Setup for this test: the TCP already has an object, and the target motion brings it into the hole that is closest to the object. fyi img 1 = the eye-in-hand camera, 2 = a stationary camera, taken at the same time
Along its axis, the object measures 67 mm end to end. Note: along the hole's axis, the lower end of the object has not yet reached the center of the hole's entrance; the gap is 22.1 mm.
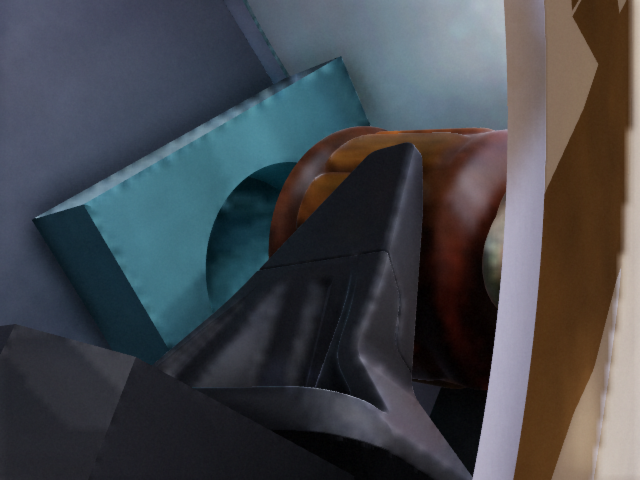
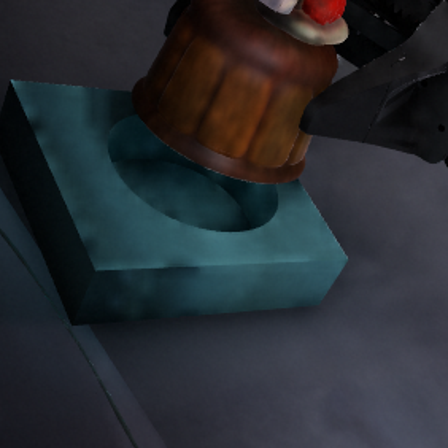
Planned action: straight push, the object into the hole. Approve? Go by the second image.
Not yet. Tilt the object's back end 8.2° nearer to the camera, pivoting on its leading end. Shift the object 1.5 mm to the left and 4.9 mm further from the camera. Then guide it straight in.

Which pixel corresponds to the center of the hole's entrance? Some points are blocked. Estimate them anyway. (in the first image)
(303, 275)

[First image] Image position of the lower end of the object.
(359, 250)

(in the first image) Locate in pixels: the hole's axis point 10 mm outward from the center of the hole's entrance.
(328, 273)

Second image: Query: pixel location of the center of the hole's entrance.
(196, 170)

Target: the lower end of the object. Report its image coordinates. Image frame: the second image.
(218, 133)

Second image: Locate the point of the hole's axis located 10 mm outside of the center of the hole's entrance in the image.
(205, 150)

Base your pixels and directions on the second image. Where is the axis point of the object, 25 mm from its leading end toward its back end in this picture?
(246, 72)

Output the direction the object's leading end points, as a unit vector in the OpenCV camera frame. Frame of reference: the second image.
[-0.47, 0.75, 0.46]

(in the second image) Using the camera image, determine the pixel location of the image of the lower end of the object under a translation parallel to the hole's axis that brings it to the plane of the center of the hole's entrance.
(196, 179)

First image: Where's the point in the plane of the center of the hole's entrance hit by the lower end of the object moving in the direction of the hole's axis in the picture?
(299, 257)
